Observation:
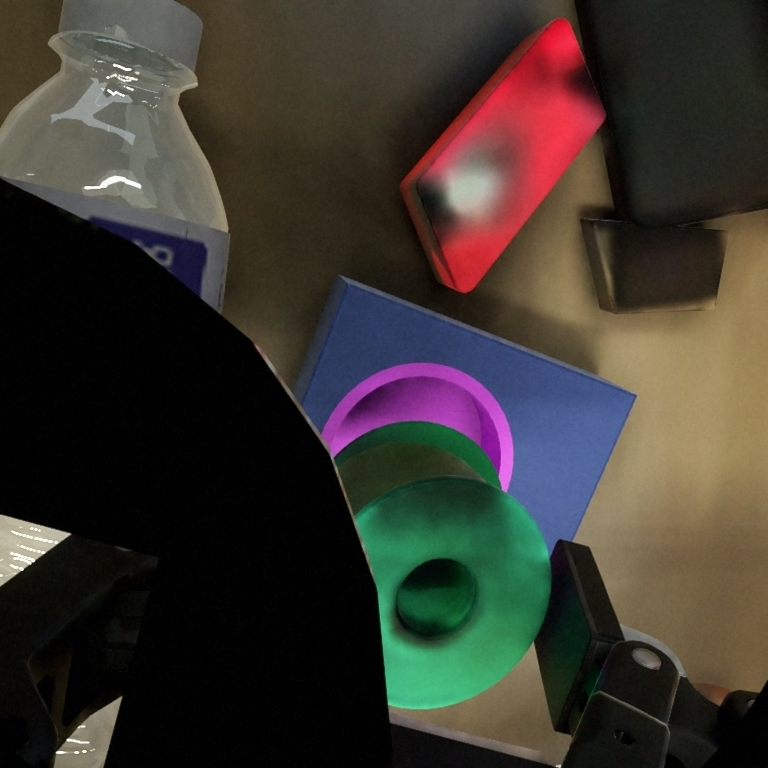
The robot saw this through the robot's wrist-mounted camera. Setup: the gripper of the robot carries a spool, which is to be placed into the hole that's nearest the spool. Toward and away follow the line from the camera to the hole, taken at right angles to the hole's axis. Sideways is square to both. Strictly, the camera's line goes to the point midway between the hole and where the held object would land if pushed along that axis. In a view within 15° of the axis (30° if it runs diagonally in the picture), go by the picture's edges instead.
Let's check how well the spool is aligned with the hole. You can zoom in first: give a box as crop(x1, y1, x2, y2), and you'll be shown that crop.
crop(150, 320, 540, 710)
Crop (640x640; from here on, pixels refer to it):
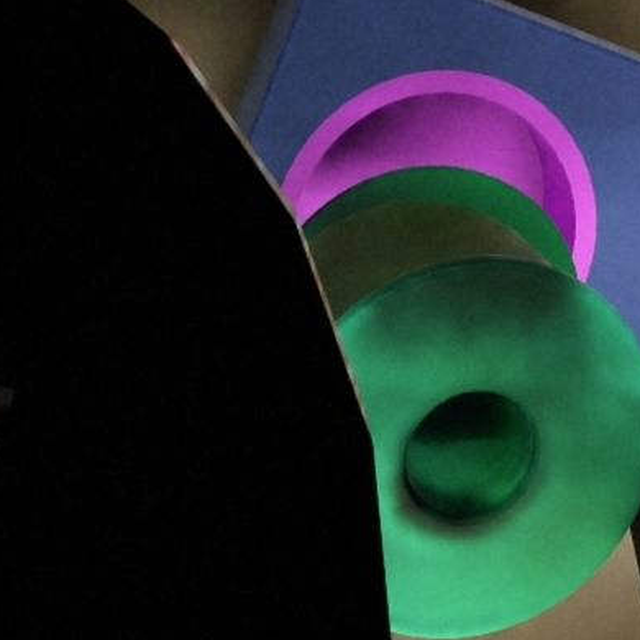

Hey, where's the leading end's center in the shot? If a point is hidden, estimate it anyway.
[419, 327]

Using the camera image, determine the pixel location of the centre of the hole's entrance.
[434, 239]

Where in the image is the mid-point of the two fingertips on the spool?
[459, 351]

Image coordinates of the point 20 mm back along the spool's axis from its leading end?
[448, 391]

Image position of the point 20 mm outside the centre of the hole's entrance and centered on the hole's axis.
[456, 276]

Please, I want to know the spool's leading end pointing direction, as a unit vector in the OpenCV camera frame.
[-0.16, -0.27, 0.95]

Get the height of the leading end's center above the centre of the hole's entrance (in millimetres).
36

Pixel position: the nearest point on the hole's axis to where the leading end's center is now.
[478, 312]

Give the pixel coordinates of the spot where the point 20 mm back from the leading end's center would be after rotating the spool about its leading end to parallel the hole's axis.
[445, 381]

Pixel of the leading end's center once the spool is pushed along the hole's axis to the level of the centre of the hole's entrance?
[384, 251]

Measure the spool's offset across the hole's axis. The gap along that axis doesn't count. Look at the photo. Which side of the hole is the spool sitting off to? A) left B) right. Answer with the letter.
A

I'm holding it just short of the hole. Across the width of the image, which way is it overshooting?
To the left.

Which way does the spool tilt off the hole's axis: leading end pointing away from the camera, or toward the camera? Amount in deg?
4° toward
